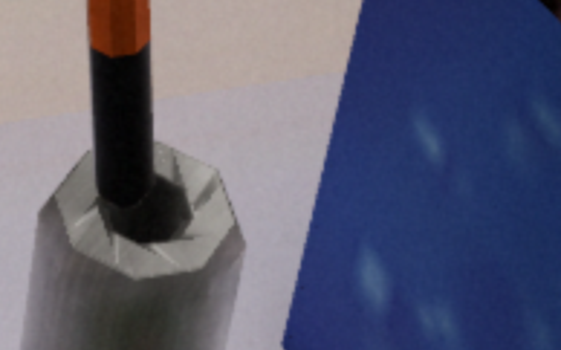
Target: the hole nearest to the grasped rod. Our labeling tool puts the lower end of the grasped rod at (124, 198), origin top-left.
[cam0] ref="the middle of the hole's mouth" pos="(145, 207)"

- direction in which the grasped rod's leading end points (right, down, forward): [0.07, 0.69, 0.72]
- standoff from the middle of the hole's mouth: 2.3 mm
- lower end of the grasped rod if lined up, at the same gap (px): (147, 195)
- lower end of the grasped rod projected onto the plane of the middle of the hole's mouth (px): (123, 210)
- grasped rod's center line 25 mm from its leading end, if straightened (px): (147, 60)

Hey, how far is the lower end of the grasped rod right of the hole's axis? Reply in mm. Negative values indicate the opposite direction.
-2.7

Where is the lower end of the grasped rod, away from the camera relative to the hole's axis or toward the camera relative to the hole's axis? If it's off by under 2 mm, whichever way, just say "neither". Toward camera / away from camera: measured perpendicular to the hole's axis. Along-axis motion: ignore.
neither

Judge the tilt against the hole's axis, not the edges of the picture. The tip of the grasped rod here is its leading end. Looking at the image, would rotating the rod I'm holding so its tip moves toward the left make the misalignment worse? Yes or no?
No

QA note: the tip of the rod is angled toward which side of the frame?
Right
